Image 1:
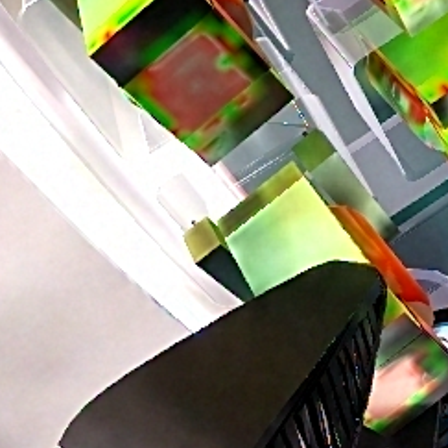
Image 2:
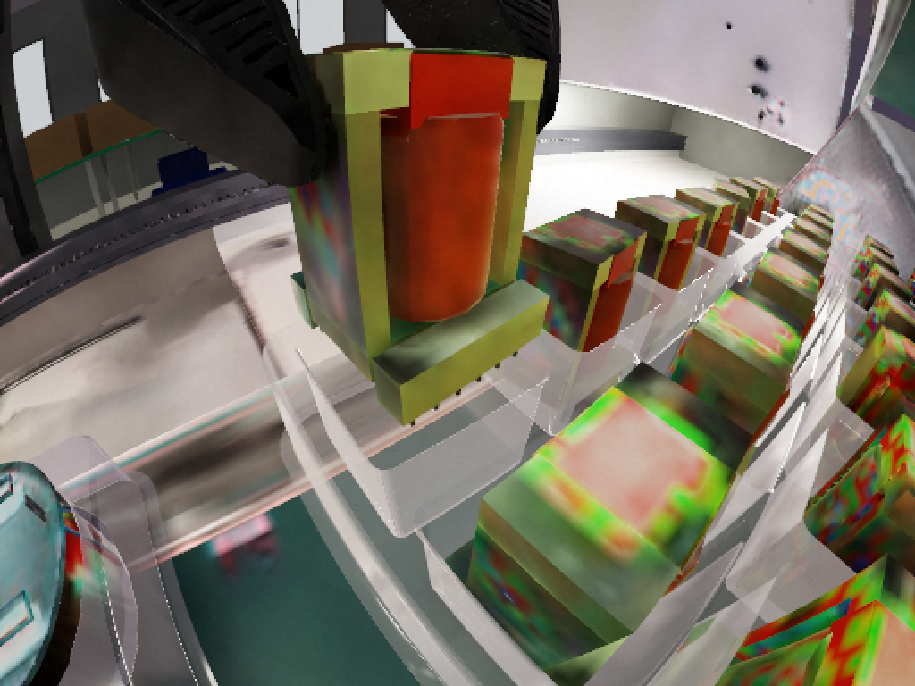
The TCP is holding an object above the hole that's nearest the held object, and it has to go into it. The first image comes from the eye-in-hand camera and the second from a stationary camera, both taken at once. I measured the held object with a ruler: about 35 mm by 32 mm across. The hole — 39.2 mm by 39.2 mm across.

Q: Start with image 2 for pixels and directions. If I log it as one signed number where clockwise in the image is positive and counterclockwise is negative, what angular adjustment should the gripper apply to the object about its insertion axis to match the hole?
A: 6.1°
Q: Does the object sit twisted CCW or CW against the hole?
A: It sits twisted 6.1° CCW.
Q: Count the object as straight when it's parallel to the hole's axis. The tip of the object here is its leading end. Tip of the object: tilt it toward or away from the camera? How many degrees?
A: Toward, 3.1°
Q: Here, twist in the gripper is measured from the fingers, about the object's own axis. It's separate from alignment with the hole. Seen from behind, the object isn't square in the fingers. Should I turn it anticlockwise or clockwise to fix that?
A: clockwise
